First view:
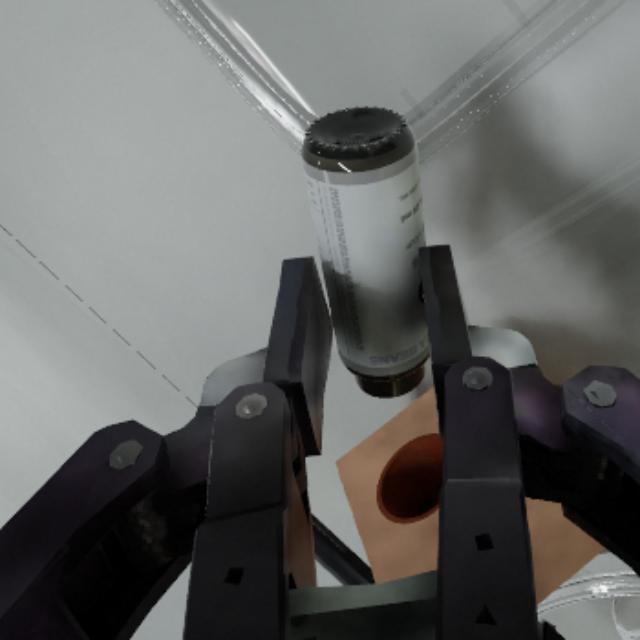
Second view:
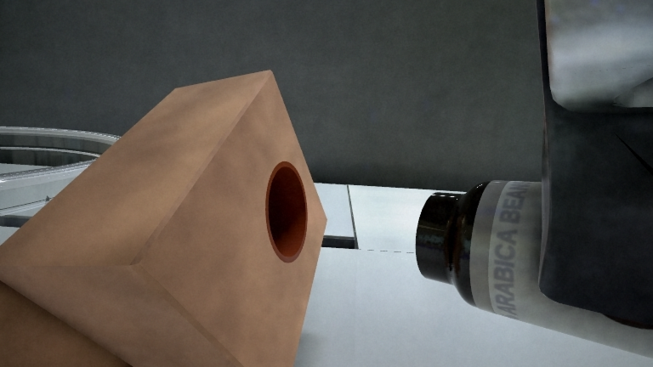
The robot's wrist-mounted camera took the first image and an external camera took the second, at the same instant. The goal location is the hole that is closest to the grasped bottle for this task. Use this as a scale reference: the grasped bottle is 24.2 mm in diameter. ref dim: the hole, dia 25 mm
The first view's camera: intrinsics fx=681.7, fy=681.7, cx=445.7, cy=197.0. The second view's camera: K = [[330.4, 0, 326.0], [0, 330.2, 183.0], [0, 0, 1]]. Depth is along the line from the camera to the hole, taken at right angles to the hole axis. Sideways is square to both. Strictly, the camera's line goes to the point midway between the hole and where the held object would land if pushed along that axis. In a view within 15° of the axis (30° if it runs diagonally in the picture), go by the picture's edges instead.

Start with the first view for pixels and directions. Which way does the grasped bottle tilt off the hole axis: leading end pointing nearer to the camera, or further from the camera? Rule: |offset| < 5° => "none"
further
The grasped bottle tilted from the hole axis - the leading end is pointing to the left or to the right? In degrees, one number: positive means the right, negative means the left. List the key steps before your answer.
Leading end at (390, 371)
50 mm back along its center line: (367, 208)
If it were straight, that would be at (277, 229)
The difference has a component of 79.5 px to the right
At about 4.53 px/mm, that's 79.5 / 4.53 = 17.5 mm
Its rear end leans asin(17.5 / 50) = 20° that way, so its leading end points to the left
Answer: -20
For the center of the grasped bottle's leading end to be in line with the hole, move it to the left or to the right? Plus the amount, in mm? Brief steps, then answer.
Leading end at (390, 371), hole at (418, 476)
Gap along the axis ≈ 38.1 mm
Pushed straight in, it lands at (458, 455)
Its miss has a component of 43.7 px to the right
Scale that way ≈ 3.63 px/mm
Offset = 43.7 / 3.63 = 12.0 mm
Answer: left, 12.0 mm
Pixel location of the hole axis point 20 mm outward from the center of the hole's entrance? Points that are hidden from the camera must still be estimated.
(382, 435)
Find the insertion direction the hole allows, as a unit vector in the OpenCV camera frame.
[0.47, 0.75, 0.46]
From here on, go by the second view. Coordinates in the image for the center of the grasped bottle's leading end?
(435, 235)
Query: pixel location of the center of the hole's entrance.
(289, 211)
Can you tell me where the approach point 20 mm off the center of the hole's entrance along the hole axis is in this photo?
(359, 207)
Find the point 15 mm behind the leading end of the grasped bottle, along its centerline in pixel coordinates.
(515, 248)
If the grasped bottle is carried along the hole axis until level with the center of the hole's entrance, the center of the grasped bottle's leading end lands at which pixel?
(271, 239)
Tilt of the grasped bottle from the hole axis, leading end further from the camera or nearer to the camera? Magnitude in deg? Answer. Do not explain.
further, 23°
